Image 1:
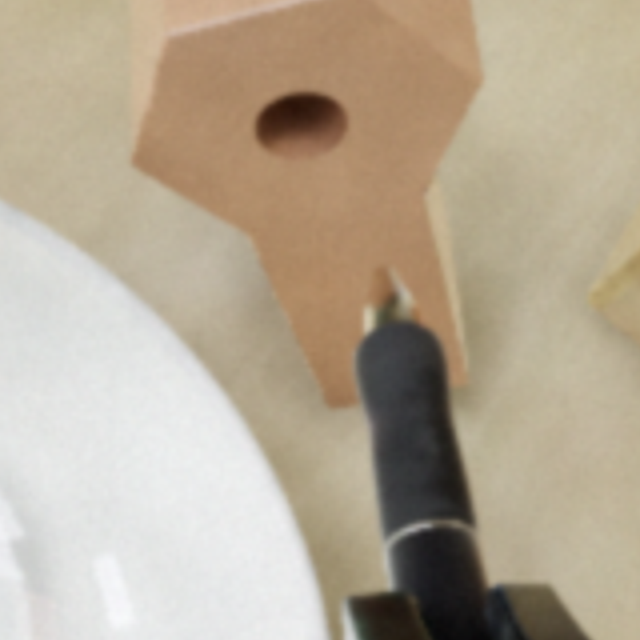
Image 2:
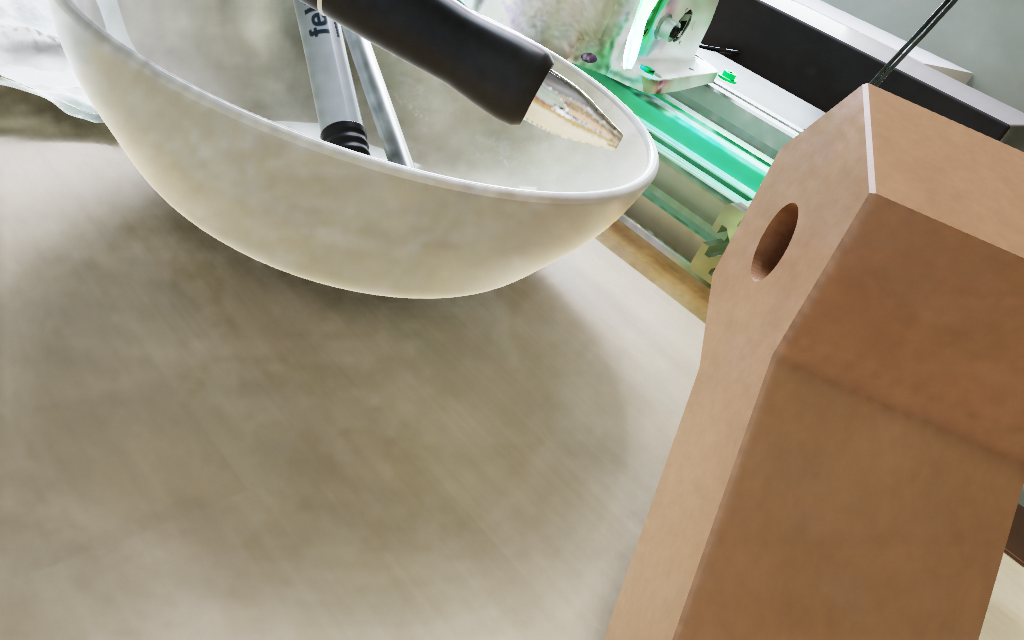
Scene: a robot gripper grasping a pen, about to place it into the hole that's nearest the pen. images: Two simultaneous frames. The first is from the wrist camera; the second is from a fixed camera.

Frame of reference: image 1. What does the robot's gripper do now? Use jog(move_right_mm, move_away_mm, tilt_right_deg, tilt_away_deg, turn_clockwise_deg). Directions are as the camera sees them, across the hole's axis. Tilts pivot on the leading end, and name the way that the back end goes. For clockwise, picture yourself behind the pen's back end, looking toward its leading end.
jog(-9.7, 2.1, -2, 7, 0)
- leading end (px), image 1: (383, 272)
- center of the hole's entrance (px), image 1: (301, 126)
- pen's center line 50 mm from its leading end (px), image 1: (436, 575)
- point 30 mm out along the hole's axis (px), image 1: (313, 285)
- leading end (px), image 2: (618, 142)
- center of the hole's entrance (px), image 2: (773, 242)
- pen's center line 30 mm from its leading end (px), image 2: (441, 37)
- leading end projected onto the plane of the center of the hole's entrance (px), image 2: (805, 223)
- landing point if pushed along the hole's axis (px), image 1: (366, 108)

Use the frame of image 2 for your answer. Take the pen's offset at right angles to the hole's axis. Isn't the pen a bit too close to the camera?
Yes
